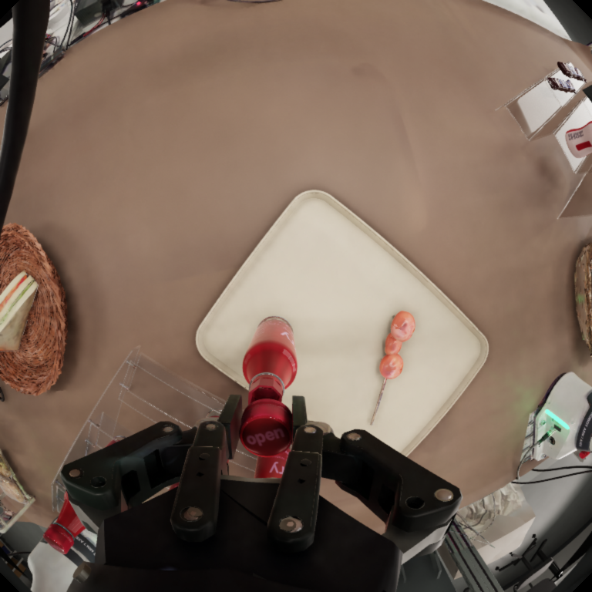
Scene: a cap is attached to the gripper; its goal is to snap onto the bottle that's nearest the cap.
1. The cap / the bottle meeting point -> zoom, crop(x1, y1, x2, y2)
crop(210, 370, 310, 470)
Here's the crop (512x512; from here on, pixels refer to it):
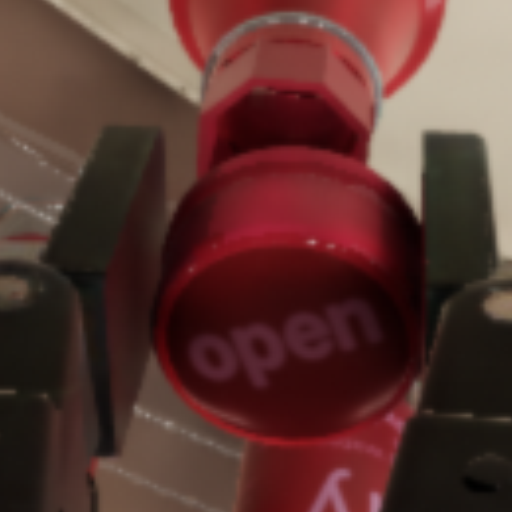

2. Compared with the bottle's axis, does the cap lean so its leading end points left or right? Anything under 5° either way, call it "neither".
neither

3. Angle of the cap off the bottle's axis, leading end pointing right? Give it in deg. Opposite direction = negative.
0

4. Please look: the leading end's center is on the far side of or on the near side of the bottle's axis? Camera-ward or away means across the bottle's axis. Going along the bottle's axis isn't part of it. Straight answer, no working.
Near side

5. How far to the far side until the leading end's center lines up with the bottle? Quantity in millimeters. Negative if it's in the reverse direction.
3.0

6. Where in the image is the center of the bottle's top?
(282, 155)

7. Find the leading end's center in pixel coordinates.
(296, 261)

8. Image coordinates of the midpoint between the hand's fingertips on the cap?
(301, 218)

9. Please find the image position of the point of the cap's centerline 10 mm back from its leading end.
(291, 308)

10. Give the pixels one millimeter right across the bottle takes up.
7.6

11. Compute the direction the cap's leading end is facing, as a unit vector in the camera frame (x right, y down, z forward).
[-0.04, -0.09, 1.00]

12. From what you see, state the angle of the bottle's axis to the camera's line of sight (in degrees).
28

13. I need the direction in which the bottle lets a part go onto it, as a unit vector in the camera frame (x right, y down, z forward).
[-0.04, -0.10, 0.99]

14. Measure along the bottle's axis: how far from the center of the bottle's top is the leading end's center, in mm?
30.9 mm

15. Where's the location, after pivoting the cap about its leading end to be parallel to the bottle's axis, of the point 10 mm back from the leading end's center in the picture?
(291, 309)

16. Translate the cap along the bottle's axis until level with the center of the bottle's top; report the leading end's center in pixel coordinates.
(309, 139)

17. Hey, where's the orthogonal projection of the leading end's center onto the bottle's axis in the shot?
(264, 279)
